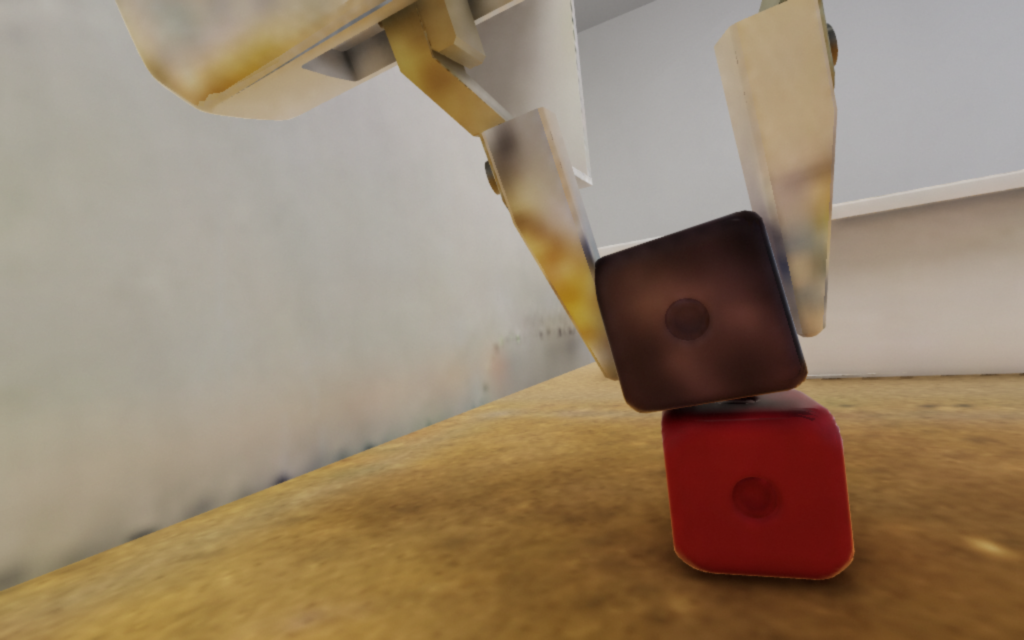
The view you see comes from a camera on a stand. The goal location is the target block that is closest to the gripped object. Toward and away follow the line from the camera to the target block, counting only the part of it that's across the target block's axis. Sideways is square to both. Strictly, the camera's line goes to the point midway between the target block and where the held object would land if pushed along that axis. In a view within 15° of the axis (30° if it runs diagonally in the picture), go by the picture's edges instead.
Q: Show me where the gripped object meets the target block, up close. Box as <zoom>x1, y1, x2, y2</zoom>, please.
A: <zoom>560, 50, 940, 430</zoom>
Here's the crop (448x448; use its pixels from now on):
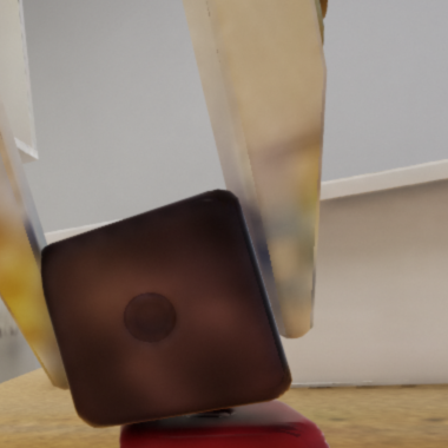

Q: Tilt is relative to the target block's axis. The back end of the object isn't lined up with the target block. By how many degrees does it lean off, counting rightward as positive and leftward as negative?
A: -9.2°

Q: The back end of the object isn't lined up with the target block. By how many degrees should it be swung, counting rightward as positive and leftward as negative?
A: +9.2°

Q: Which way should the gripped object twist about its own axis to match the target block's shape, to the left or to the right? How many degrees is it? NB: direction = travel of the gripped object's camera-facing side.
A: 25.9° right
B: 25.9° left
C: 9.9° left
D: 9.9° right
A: D

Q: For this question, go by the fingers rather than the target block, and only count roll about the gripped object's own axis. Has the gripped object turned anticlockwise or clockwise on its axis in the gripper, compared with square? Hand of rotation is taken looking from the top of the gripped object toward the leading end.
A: Clockwise

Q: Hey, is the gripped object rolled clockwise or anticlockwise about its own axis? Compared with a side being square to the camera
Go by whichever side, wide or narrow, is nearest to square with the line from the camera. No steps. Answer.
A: Clockwise

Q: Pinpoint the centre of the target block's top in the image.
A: (207, 412)

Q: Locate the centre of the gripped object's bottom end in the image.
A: (187, 398)

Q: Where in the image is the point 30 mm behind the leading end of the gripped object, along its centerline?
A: (145, 251)

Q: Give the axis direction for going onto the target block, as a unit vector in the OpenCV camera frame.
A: [0.11, 0.99, 0.00]

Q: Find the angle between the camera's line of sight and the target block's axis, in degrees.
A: 78.9°

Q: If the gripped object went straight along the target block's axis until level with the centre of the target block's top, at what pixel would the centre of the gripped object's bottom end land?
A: (189, 413)

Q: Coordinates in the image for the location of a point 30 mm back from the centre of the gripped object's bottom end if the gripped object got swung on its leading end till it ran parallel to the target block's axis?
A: (171, 246)

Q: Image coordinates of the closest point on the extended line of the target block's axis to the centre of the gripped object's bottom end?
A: (205, 397)
